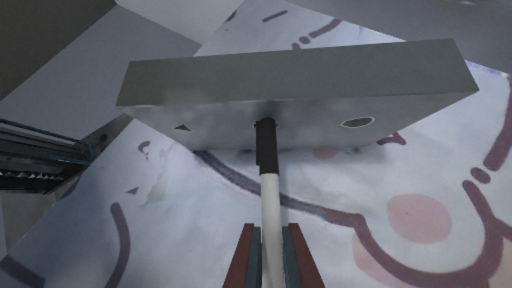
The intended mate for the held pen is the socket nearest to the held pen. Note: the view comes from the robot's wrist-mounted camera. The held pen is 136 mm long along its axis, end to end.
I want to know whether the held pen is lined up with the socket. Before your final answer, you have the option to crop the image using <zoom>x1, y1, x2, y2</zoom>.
<zoom>180, 80, 300, 200</zoom>
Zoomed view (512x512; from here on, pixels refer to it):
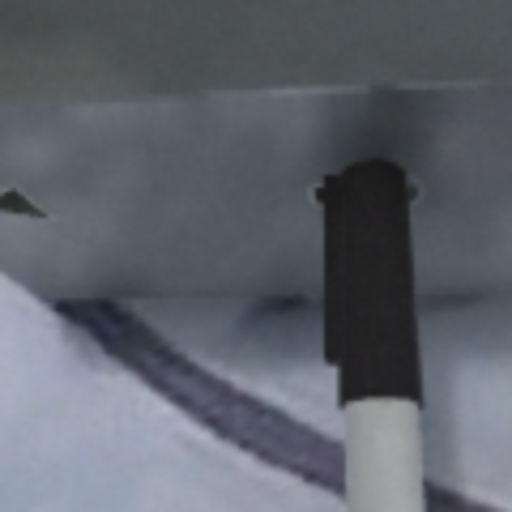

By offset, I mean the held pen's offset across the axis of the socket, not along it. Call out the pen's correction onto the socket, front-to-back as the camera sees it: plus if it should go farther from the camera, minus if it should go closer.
+11.0 mm

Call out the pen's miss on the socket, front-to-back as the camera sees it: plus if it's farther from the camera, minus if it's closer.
-11.0 mm

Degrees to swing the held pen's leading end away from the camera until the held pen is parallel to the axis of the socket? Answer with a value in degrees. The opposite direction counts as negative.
-5.3

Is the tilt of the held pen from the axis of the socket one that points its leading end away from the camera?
Yes

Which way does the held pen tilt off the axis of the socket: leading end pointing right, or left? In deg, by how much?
Left, 1.0 deg

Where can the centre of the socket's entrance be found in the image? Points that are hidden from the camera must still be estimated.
(366, 194)

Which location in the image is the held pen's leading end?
(365, 174)

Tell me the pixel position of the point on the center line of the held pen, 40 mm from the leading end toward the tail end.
(375, 455)

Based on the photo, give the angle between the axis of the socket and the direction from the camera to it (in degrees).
65.4 deg

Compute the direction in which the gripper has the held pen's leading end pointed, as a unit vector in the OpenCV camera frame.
[0.00, -0.92, 0.39]

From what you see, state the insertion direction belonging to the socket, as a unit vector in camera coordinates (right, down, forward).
[0.01, -0.95, 0.31]

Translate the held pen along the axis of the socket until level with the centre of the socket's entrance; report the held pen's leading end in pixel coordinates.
(365, 162)

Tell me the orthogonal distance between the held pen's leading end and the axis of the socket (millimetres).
11.0 mm
